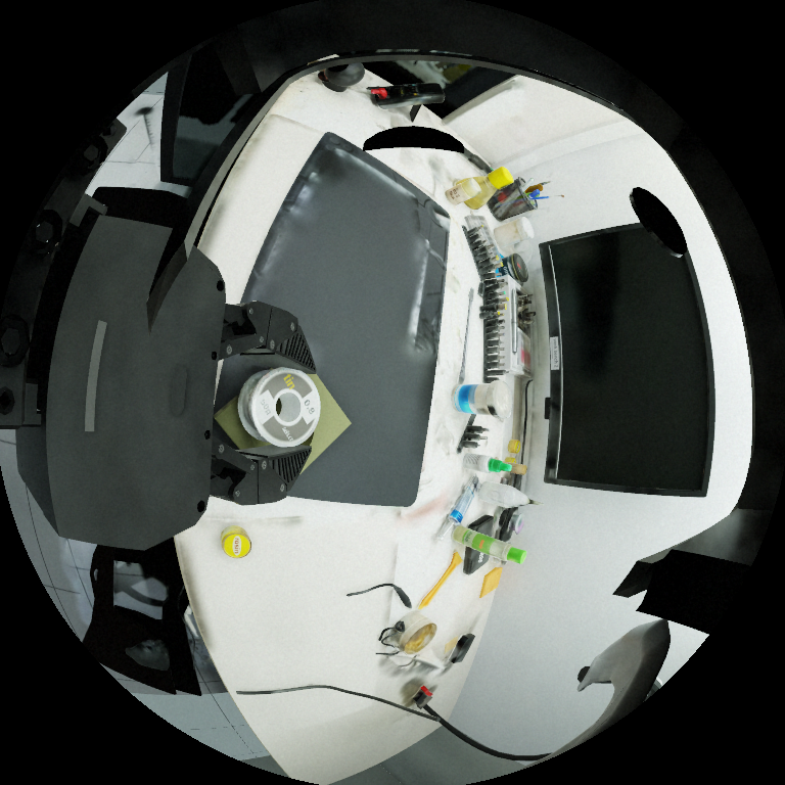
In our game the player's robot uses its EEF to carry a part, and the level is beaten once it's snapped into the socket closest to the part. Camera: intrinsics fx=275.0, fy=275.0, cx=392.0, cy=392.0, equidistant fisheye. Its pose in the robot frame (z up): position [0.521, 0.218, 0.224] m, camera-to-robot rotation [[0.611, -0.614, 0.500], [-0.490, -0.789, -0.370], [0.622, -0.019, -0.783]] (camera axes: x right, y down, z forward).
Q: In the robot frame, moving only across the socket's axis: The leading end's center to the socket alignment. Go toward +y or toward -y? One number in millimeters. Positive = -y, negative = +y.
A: 22.1
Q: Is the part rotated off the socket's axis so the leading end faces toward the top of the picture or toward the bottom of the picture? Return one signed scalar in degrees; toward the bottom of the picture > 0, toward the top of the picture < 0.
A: -1.2
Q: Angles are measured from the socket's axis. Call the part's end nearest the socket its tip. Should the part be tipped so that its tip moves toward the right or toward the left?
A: Its tip should move toward the right.
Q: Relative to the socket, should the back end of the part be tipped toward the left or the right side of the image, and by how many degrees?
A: Toward the left side, 12.9 degrees
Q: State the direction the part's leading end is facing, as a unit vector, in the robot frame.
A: [-0.16, 0.16, -0.97]
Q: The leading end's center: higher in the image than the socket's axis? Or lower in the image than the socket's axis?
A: Higher
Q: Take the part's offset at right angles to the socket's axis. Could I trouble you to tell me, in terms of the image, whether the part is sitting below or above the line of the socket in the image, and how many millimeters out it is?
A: Above, 18.2 mm
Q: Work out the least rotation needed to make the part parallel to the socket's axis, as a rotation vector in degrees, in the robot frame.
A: [-9, -9, 0]
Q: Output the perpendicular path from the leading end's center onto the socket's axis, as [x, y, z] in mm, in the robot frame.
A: [-1.6, -22.1, 0.0]
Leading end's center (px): (270, 406)
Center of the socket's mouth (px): (282, 427)
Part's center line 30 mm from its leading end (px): (288, 408)
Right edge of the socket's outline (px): (314, 426)
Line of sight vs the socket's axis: 16.6°
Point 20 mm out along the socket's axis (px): (289, 430)
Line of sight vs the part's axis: 26.1°
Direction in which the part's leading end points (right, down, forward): [-0.78, -0.01, 0.62]
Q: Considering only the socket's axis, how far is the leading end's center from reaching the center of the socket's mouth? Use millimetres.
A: Unclear from this far: probably 0 to 22 mm. A closer look would settle it.
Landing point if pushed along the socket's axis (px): (268, 405)
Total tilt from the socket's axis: 13.0°
